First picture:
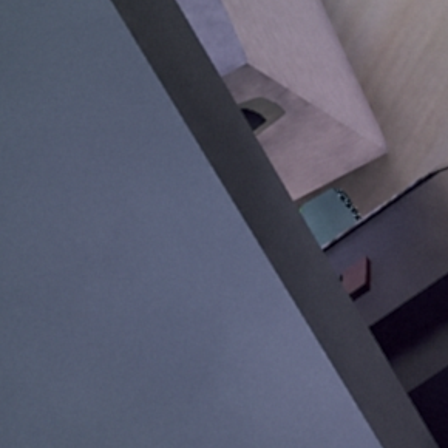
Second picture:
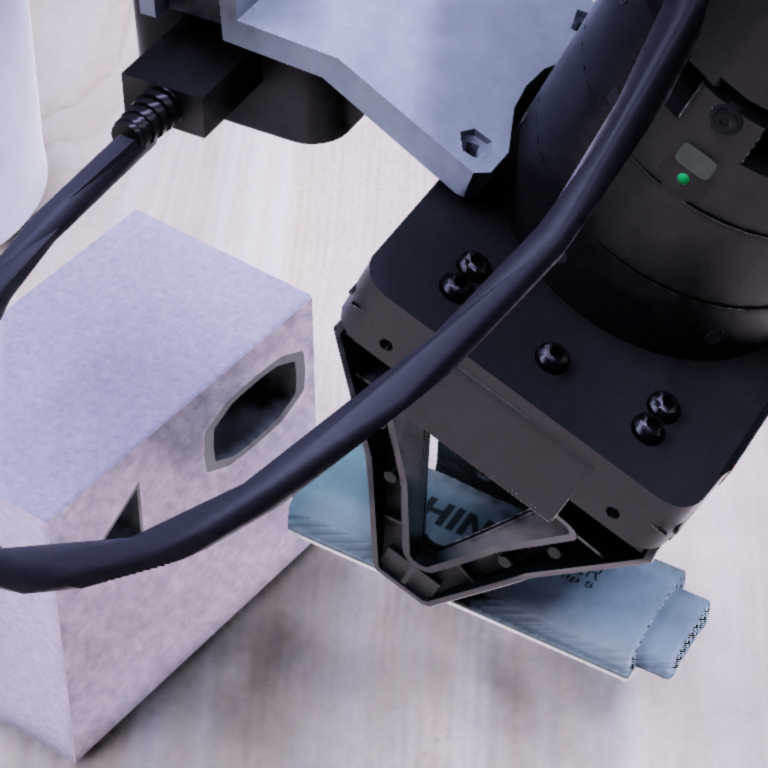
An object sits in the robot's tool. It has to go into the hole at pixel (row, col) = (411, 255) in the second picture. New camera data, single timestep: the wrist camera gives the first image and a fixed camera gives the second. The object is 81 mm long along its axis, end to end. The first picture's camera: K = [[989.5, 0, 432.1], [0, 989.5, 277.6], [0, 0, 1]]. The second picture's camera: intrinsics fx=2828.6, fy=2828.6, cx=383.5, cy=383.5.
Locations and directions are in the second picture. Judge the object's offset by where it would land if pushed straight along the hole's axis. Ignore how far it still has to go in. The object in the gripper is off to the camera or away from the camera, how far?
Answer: Away from the camera, 14.3 mm.

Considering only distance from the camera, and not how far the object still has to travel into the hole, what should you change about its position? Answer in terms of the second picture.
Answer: Move it closer to the camera

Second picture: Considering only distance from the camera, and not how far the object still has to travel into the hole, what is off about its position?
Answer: It is too far from the camera

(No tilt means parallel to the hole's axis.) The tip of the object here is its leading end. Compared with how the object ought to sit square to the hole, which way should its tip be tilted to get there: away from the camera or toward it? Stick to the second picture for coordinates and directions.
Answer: Away from the camera

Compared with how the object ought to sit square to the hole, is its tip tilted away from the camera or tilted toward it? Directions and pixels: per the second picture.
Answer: Toward it

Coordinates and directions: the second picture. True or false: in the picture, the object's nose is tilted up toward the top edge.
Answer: False

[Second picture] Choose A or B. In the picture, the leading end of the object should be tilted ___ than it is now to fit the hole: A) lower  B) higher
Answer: B

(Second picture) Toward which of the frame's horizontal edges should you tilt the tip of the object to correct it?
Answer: Toward the top edge

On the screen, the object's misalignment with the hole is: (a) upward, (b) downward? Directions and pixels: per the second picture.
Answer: (b) downward

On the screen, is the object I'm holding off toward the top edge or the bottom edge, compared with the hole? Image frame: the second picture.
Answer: bottom

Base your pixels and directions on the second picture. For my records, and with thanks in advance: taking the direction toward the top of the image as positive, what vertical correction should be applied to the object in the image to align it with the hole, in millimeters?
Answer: +7.0 mm
